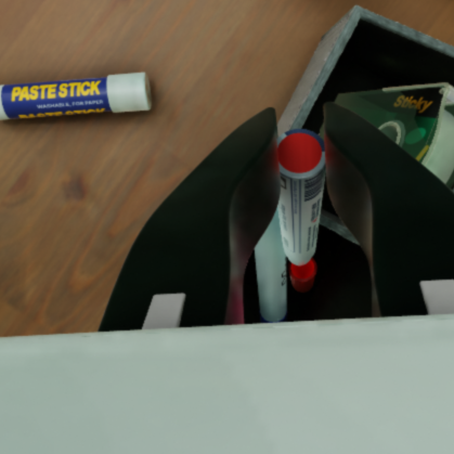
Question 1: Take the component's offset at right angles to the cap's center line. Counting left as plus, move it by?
-1.5 mm

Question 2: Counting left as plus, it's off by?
1.5 mm

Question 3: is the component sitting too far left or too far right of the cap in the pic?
too far left
